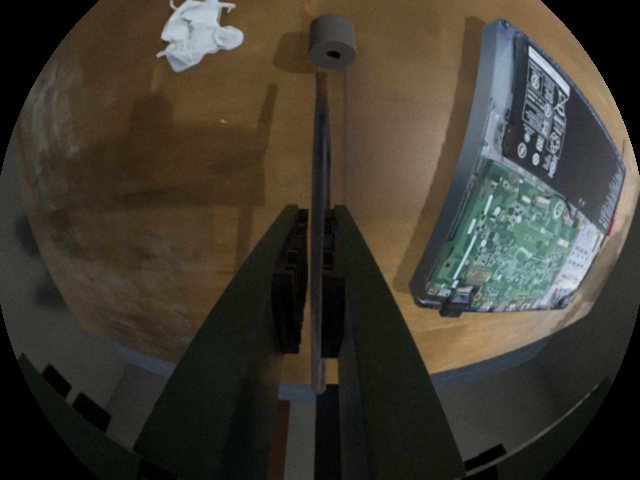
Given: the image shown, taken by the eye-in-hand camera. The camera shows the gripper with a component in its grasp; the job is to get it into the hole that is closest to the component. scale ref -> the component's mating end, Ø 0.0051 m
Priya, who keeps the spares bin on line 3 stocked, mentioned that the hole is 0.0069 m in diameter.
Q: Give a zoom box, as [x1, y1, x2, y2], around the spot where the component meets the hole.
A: [260, 10, 390, 140]
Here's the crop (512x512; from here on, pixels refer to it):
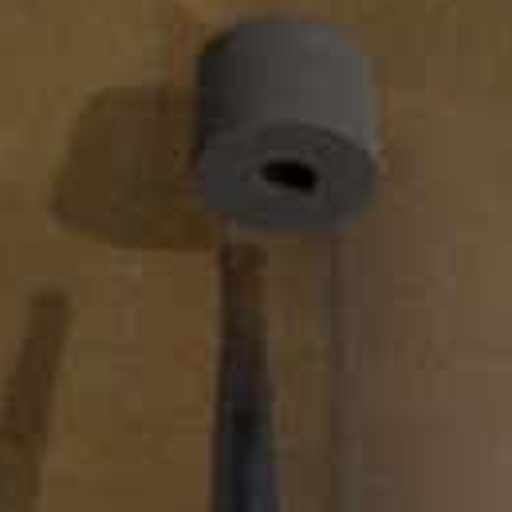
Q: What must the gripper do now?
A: Swing the component's tail end 4.1° towards the camera, pivoting on its leading end. Shift the component 4.7 mm right and 3.1 mm away from the camera. Then guide it straight in.
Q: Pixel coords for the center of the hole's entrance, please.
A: (285,180)
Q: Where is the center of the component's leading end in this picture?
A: (241,255)
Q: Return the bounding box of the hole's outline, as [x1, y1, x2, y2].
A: [254, 160, 316, 198]
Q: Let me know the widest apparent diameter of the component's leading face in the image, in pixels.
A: 51 px
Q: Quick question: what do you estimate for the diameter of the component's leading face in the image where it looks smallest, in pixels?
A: 26 px
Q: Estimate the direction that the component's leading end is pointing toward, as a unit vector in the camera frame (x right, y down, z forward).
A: [0.01, -0.99, -0.16]
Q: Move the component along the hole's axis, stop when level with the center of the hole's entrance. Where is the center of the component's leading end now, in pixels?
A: (241,162)
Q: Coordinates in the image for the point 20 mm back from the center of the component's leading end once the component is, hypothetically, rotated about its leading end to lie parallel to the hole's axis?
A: (240,418)
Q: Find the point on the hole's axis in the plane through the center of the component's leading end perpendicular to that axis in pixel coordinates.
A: (287,272)
